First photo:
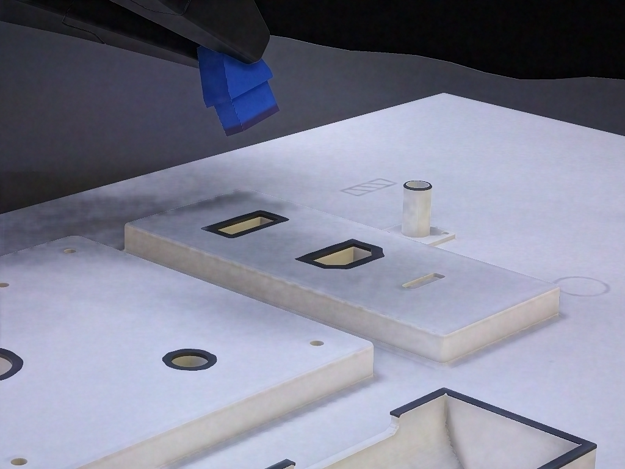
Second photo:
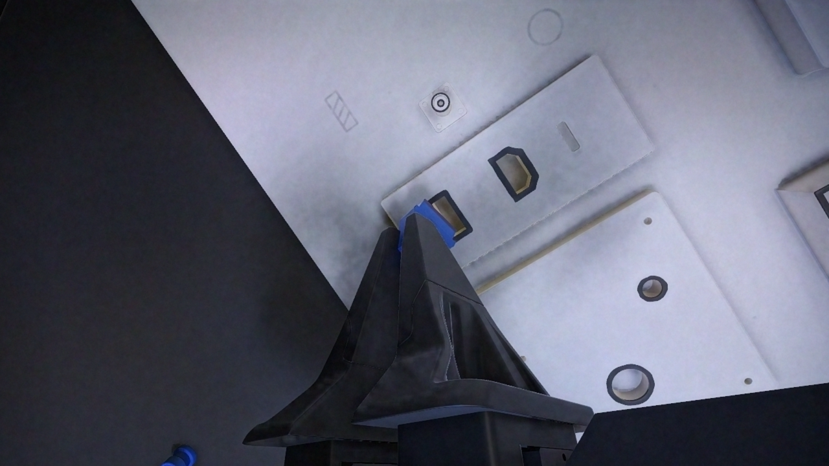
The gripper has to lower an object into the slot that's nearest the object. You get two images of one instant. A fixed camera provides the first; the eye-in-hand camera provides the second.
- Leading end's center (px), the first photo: (253, 123)
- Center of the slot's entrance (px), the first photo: (246, 223)
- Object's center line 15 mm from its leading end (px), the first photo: (233, 74)
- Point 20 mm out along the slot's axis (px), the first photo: (247, 156)
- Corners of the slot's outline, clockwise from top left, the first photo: (212, 228), (260, 213), (279, 219), (231, 234)
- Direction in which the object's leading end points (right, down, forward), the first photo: [0.38, 0.91, 0.17]
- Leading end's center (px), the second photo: (435, 218)
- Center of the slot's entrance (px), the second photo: (449, 216)
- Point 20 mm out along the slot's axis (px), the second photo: (446, 222)
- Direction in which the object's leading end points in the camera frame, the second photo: [0.35, -0.50, 0.79]
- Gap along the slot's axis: 28.3 mm
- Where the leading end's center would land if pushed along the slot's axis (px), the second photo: (440, 211)
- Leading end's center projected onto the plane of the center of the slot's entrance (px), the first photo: (252, 218)
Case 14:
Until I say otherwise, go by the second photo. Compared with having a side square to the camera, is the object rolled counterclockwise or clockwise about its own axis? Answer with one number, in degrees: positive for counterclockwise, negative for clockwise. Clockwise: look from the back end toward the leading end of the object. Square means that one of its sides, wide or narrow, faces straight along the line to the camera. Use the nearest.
-14
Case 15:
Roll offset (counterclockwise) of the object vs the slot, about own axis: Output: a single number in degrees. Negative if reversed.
+10
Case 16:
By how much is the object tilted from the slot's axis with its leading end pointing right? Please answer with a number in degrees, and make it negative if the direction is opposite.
+13
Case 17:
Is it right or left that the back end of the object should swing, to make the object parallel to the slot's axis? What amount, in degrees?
Right, 13°
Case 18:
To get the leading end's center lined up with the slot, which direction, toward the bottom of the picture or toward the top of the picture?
Down
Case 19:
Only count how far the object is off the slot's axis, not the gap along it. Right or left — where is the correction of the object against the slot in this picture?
Right
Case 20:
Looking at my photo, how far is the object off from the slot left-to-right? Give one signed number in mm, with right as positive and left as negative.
-4.1 mm
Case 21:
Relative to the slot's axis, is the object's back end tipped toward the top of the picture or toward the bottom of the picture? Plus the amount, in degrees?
Down, 21°
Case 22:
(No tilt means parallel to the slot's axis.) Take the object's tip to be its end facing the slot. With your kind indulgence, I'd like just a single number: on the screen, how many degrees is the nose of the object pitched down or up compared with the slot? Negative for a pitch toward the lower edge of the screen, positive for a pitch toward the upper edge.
+21°
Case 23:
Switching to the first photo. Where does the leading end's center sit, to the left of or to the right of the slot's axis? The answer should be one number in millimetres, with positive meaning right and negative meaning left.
+1.7
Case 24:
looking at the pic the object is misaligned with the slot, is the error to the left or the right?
to the right
